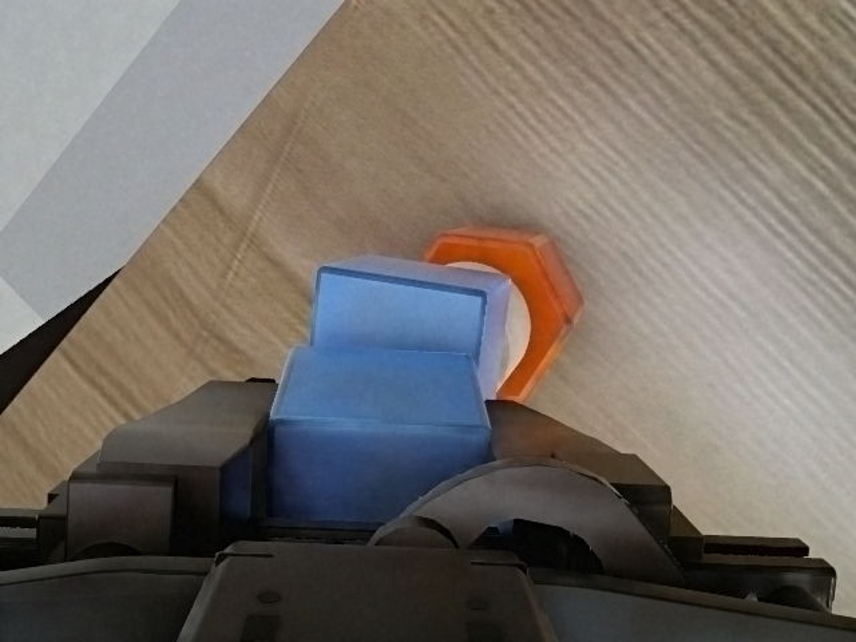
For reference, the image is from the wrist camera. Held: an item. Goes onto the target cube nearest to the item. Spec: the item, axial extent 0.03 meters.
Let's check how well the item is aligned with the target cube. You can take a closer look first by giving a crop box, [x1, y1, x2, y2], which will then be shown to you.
[120, 122, 640, 642]
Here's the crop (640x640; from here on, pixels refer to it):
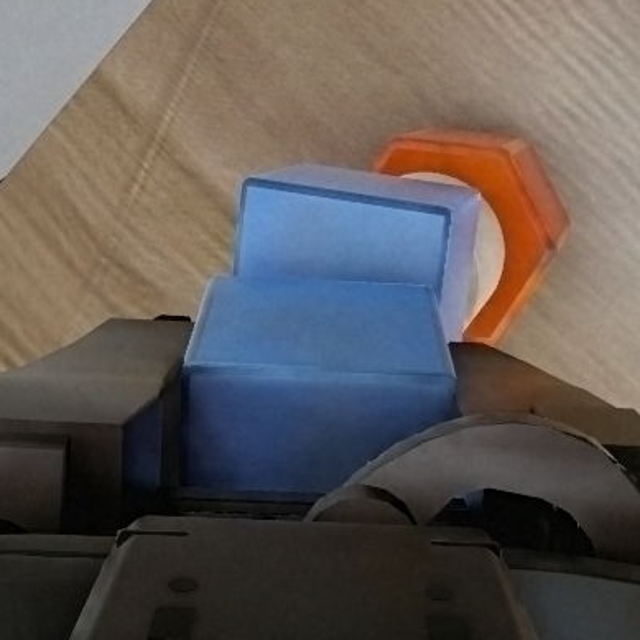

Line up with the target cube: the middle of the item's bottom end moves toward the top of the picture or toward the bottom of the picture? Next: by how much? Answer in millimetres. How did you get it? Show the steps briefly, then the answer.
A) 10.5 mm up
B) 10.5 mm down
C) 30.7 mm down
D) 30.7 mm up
Leading end at (316, 382), target cube at (333, 294)
Gap along the axis ≈ 7.1 mm
Pushed straight on, it lands at (330, 369)
Its miss has a component of 75.6 px toward the bottom of the picture
Scale that way ≈ 7.18 px/mm
Offset = 75.6 / 7.18 = 10.5 mm
Answer: A

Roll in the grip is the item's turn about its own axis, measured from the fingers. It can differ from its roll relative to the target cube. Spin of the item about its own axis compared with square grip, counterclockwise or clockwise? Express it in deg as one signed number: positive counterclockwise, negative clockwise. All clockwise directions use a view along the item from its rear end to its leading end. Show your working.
Across its leading end, its midline runs from (205, 377) to (426, 387)
Square in the fingers, that would run from (205, 377) to (426, 387)
So it's rolled about 0°
Answer: 0

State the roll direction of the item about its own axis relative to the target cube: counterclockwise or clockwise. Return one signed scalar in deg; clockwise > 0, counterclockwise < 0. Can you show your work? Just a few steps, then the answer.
Across its leading end, its midline runs from (205, 377) to (426, 387)
Matched to the target cube, that would run from (205, 372) to (425, 392)
So it's rolled about 3° counterclockwise
Answer: -3

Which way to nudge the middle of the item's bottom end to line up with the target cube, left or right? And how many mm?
0.5 mm right

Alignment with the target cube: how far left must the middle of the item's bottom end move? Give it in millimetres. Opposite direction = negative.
-0.5

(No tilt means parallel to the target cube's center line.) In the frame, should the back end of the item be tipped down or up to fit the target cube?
up

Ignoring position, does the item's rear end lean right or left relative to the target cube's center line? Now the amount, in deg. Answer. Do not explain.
15 degrees right

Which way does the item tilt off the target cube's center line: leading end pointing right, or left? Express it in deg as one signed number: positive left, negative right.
15
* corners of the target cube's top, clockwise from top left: (240, 175), (454, 208), (427, 413), (219, 374)
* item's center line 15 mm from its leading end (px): (314, 433)
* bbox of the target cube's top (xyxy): [219, 175, 454, 413]
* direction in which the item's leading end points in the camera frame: [-0.04, -0.29, 0.96]
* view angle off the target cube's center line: 18 degrees
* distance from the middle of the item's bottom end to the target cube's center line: 10.5 mm
